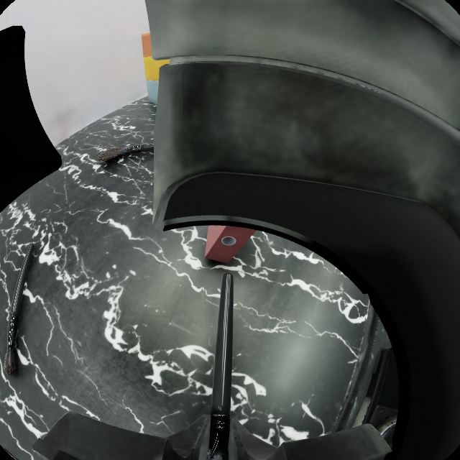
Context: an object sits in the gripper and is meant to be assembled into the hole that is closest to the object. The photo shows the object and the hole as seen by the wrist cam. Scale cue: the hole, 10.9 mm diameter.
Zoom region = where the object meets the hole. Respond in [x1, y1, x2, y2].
[160, 220, 280, 340]
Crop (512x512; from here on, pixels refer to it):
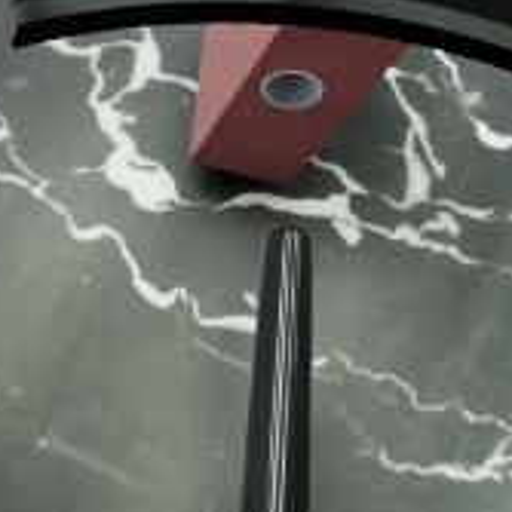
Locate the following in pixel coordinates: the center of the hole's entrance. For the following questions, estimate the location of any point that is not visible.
(292,89)
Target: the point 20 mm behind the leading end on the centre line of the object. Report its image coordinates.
(284,325)
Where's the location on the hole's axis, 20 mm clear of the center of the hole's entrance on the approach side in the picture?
(288,175)
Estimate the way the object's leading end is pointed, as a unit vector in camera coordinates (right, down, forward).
[0.04, -0.77, 0.63]
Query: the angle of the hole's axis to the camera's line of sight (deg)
53
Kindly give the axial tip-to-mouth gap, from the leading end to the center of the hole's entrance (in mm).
28
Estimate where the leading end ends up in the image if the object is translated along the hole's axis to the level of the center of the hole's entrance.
(294,104)
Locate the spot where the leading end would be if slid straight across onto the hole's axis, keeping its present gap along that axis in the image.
(286,213)
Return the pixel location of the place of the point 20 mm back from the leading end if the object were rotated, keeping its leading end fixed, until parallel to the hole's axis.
(284,325)
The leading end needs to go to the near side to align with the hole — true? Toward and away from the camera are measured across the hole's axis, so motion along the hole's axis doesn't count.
Yes
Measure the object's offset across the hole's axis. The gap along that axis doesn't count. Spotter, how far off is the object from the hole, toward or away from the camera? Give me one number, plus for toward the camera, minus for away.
-5 mm
